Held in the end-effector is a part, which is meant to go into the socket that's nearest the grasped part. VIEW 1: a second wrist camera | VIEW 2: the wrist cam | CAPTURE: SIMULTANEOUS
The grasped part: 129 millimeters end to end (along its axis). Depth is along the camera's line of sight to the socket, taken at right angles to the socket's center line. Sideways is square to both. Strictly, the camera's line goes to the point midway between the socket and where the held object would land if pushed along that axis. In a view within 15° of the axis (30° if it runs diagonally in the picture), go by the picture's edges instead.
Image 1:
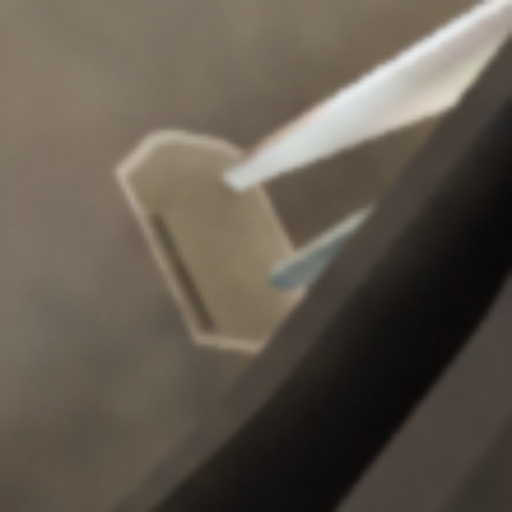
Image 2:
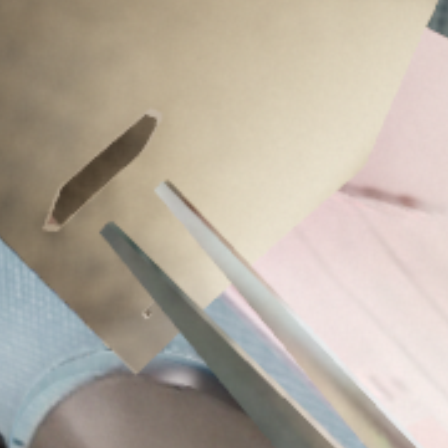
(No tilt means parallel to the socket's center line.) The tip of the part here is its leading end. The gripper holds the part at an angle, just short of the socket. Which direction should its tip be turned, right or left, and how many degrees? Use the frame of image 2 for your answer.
Left, 2 degrees
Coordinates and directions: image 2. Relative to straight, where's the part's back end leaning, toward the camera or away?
It's leaning toward the camera.
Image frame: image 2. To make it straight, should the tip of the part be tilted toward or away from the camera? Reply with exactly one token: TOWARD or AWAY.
TOWARD
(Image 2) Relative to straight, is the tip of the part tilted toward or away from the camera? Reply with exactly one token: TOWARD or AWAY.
AWAY
